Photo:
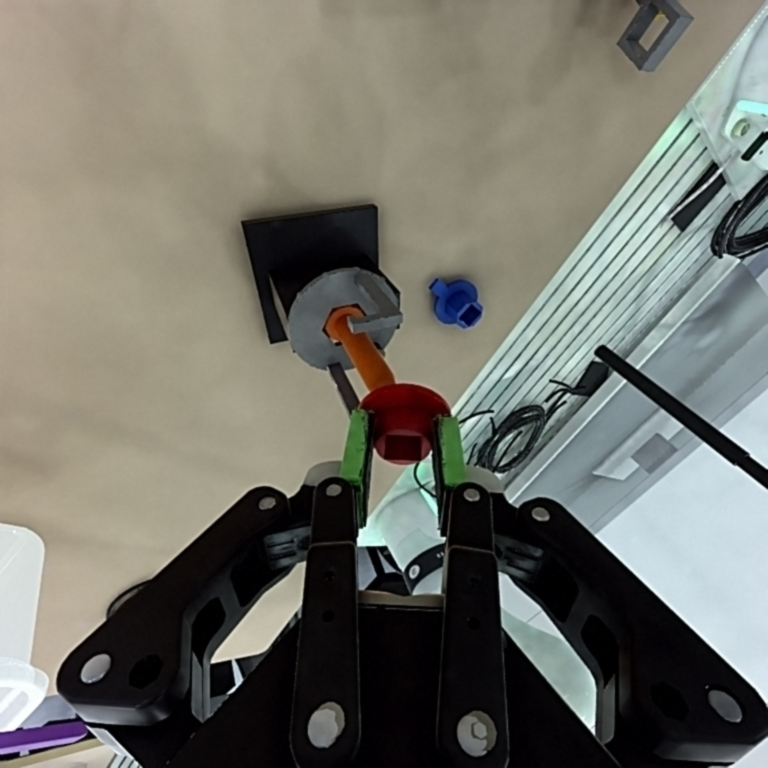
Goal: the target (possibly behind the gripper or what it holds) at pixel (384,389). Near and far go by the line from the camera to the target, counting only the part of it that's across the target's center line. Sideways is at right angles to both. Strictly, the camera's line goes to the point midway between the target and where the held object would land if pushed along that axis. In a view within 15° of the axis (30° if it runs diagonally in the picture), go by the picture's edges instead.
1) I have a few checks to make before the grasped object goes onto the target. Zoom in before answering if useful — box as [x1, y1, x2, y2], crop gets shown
[330, 340, 470, 480]
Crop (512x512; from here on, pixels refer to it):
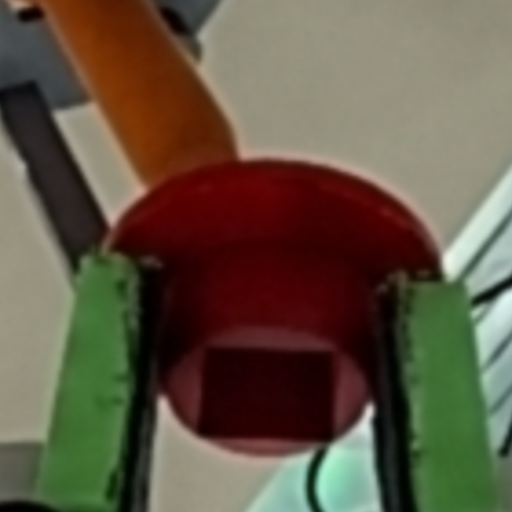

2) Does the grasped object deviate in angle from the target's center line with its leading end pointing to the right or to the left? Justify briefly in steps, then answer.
Leading end at [269, 287]
10 mm back along its center line: [268, 353]
If it were straight, that would be at [306, 348]
The difference has a component of 35.5 px to the left
At about 9.11 px/mm, that's 35.5 / 9.11 = 3.9 mm
Its tail end leans asin(3.9 / 10) = 23° that way, so its leading end points to the right
Answer: right

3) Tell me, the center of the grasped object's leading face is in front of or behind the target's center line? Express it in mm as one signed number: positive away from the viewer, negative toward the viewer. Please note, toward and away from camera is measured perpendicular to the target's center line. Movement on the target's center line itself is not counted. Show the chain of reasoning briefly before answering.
Leading end at [269, 287], target at [200, 179]
Gap along the axis ≈ 20.7 mm
Pushed straight on, it lands at [202, 177]
Its miss has a component of 0.5 px toward the viewer
Scale that way ≈ 5.57 px/mm
Offset = 0.5 / 5.57 = 0.1 mm
Answer: -0.1

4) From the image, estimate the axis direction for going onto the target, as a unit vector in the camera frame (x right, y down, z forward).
[-0.37, -0.60, 0.70]

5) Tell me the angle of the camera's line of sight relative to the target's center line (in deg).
46 degrees
